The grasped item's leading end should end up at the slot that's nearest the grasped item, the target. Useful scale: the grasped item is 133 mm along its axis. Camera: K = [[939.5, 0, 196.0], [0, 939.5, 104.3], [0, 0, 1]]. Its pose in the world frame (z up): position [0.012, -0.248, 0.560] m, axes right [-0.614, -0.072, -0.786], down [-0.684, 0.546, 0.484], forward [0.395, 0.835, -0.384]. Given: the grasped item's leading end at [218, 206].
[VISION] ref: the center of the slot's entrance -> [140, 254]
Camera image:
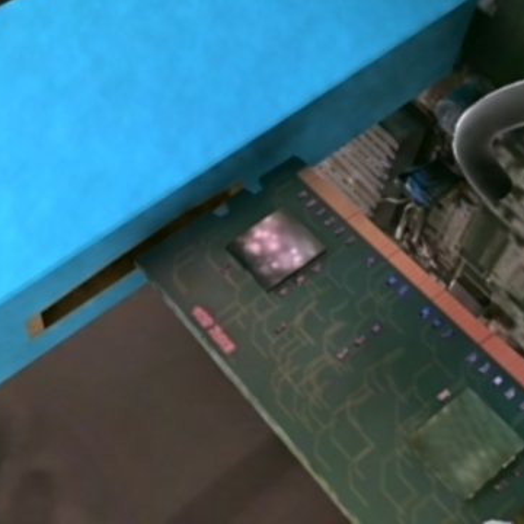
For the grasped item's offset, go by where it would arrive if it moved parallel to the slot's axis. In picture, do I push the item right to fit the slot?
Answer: No
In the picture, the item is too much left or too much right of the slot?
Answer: Too much right
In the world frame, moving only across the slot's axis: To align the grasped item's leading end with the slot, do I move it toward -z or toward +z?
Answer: +z
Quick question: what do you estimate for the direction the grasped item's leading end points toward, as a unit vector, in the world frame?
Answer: [0.98, 0.19, -0.02]
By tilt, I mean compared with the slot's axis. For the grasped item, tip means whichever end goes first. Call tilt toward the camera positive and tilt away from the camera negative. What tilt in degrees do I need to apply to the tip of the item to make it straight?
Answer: +6.7°
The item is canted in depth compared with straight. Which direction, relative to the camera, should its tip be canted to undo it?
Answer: Toward the camera
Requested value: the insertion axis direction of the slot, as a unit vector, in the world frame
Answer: [1.00, 0.08, 0.00]
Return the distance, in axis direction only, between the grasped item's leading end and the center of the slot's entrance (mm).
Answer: 2.0 mm
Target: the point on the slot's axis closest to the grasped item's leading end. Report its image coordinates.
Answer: [148, 263]
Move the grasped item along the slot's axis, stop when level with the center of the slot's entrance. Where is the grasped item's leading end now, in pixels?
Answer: [209, 197]
